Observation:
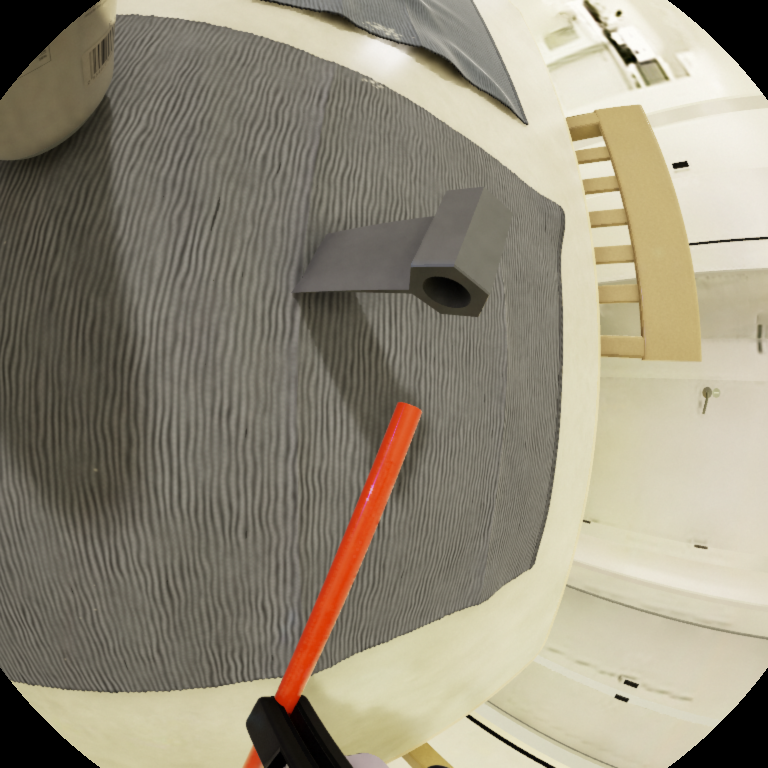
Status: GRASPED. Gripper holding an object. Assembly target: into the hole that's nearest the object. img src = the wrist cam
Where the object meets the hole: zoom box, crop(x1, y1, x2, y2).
crop(280, 200, 560, 480)
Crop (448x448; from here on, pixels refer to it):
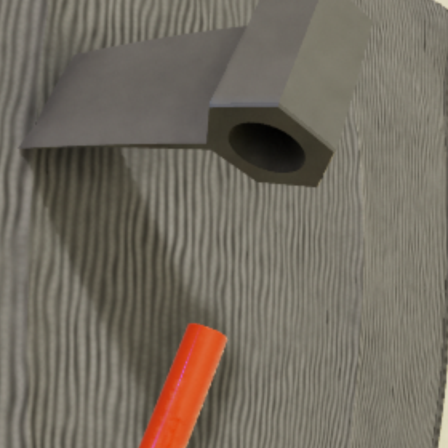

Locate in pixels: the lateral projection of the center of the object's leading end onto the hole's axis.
(205, 301)

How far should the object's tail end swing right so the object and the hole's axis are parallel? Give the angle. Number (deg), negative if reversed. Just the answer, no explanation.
-1

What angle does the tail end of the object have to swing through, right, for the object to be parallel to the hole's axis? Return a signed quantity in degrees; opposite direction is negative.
-1

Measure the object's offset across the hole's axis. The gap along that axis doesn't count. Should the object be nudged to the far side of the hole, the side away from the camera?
No

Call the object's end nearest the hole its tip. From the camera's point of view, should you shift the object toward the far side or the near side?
The near side

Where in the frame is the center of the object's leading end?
(207, 331)

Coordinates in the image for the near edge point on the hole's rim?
(274, 127)

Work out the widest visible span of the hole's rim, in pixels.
81 px

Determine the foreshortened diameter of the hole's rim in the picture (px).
43 px

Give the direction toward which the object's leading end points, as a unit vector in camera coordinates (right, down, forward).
[0.37, -0.90, 0.25]

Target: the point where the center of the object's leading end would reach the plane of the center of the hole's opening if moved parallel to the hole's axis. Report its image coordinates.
(258, 202)

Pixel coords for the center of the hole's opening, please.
(266, 148)
